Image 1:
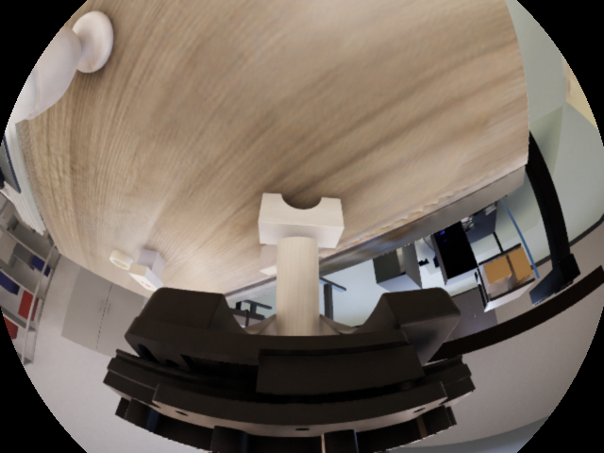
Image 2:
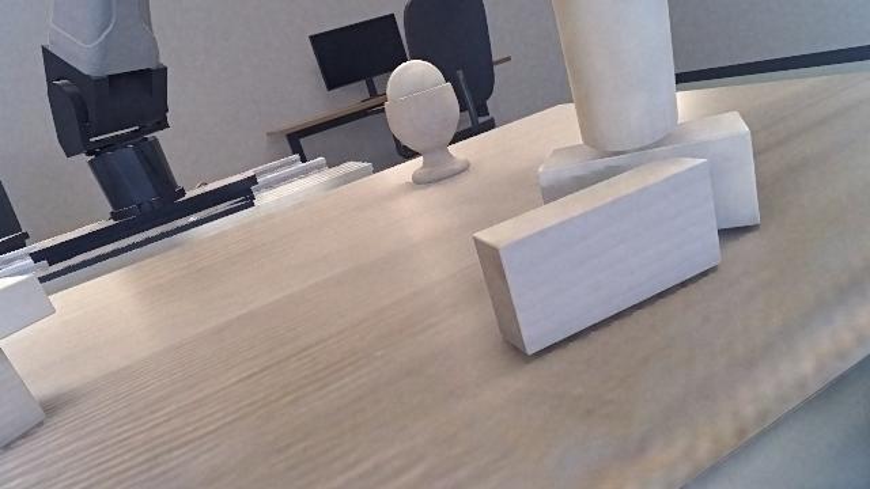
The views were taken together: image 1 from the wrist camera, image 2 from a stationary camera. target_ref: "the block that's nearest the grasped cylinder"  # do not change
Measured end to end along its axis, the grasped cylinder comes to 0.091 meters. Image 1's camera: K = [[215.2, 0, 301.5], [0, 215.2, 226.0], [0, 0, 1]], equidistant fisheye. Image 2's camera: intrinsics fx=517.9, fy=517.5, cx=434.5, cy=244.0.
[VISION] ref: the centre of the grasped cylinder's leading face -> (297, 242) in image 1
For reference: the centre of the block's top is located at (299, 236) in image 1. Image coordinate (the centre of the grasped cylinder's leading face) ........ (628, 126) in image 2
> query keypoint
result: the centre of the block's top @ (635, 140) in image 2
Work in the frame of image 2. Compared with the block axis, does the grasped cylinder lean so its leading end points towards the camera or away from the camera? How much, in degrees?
17 deg away
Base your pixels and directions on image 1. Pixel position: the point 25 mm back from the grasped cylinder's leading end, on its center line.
(297, 276)
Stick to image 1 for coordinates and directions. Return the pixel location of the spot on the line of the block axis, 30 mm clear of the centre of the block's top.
(299, 273)
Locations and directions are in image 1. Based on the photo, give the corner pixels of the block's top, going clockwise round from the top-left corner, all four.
(257, 221), (345, 227), (335, 248), (259, 244)
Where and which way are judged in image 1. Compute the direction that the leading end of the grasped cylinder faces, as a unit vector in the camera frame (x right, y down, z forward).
[0.00, -0.94, 0.34]
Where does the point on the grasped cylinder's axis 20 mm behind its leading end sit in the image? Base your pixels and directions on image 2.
(618, 68)
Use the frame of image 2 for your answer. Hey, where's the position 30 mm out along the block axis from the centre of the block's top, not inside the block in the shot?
(619, 47)
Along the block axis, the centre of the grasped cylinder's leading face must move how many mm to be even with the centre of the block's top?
5.2 mm
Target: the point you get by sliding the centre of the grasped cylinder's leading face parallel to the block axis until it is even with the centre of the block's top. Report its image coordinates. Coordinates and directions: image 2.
(630, 141)
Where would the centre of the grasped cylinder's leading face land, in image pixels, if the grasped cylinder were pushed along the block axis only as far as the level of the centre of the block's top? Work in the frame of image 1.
(297, 236)
